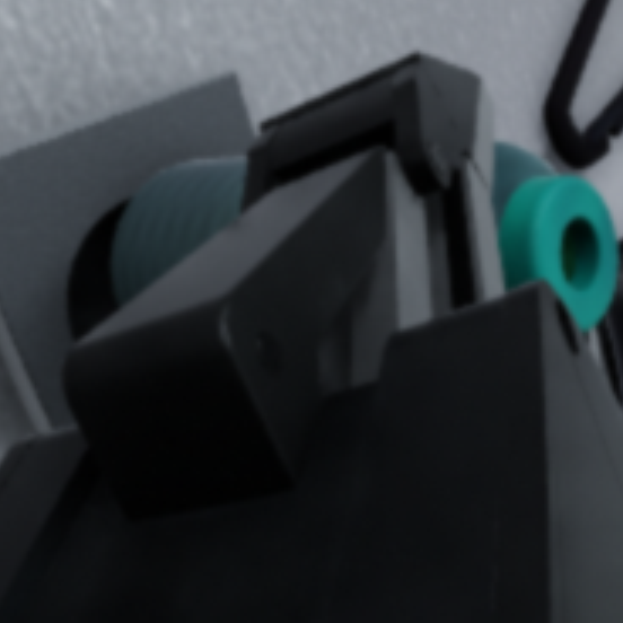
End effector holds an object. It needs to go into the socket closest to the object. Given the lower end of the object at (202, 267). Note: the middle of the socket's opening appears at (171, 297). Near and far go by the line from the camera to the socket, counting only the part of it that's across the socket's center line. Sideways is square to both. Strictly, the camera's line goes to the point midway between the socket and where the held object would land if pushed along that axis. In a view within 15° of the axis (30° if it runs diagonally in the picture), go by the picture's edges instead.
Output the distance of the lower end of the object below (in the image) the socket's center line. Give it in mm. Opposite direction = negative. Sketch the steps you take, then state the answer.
Leading end at (202, 267), socket at (171, 297)
Gap along the axis ≈ 10.1 mm
Pushed straight in, it lands at (186, 263)
Its miss has a component of 37.2 px toward the top of the picture
Scale that way ≈ 3.7 px/mm
Offset = 37.2 / 3.7 = 10.1 mm
=> -10.1
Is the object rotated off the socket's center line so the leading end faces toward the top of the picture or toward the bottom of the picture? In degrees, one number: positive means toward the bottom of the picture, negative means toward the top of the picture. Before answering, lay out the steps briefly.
Leading end at (202, 267)
50 mm back along its center line: (329, 265)
If it were straight, that would be at (303, 291)
The difference has a component of 32.0 px toward the top of the picture
At about 4.72 px/mm, that's 32.0 / 4.72 = 6.8 mm
Its rear end leans asin(6.8 / 50) = 8° that way, so its leading end points toward the bottom of the picture
=> 8
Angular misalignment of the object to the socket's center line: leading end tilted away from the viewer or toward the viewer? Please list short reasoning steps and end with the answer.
Leading end at (202, 267)
50 mm back along its center line: (329, 265)
If it were straight, that would be at (303, 291)
The difference has a component of 21.3 px away from the viewer
At about 4.0 px/mm, that's 21.3 / 4.0 = 5.3 mm
Its rear end leans asin(5.3 / 50) = 6° that way, so its leading end points toward the viewer
=> toward
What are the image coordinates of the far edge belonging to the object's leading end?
(282, 292)
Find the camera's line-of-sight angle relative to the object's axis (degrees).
33°
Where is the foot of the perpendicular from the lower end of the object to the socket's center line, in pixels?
(186, 303)
